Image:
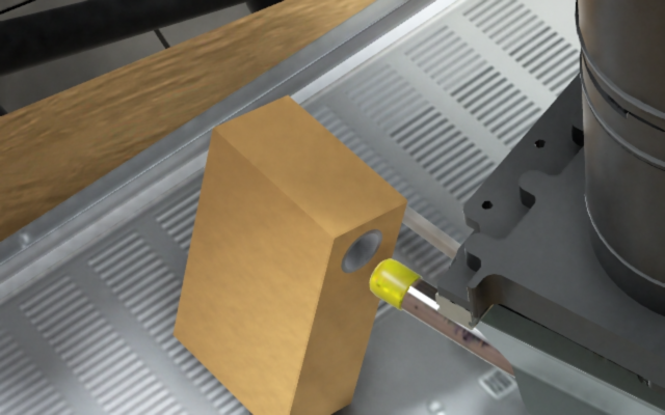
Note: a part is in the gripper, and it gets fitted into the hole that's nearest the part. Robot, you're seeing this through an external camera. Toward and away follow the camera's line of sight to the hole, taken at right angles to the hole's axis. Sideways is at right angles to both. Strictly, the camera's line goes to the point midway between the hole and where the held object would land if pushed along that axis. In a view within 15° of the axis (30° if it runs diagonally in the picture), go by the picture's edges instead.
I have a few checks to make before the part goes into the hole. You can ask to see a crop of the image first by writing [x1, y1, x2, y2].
[310, 190, 510, 390]
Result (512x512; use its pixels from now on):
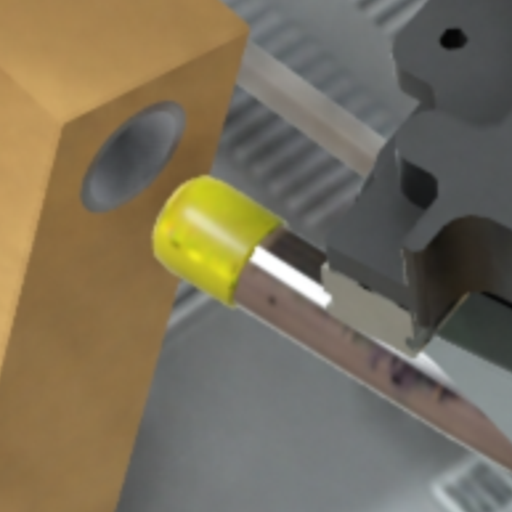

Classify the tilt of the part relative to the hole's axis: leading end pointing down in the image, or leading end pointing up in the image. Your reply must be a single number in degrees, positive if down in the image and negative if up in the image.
10

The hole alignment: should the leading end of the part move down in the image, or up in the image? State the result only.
up

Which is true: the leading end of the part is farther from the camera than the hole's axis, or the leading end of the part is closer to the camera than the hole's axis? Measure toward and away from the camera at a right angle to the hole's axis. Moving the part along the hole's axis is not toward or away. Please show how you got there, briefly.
Leading end at (174, 212), hole at (133, 157)
Gap along the axis ≈ 9.1 mm
Pushed straight in, it lands at (114, 157)
Its miss has a component of 13.9 px closer to the camera
Scale that way ≈ 4.38 px/mm
Offset = 13.9 / 4.38 = 3.2 mm
So: closer

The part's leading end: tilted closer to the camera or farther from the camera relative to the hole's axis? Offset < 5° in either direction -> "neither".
closer

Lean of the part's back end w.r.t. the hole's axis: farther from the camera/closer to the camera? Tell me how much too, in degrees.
farther, 7°

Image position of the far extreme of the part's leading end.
(185, 223)
